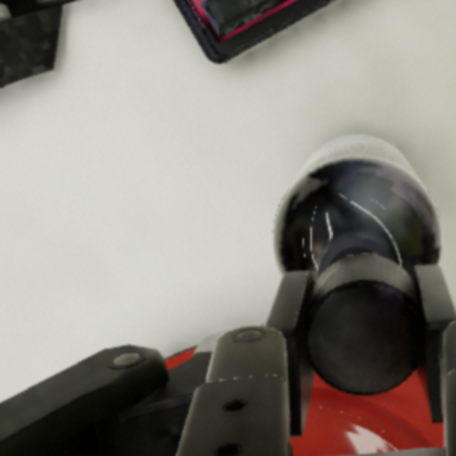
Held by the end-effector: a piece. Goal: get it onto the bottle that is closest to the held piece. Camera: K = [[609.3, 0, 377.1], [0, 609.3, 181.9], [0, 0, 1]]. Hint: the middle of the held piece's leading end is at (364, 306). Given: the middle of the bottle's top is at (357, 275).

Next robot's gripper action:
Move the piece 2 mm left. Then guide it straight on.
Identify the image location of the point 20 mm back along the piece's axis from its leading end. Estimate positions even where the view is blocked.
(365, 338)
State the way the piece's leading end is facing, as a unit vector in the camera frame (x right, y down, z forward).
[-0.03, -0.14, 0.99]
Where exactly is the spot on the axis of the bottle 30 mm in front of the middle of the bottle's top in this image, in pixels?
(356, 313)
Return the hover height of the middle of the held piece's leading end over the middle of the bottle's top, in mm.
24 mm
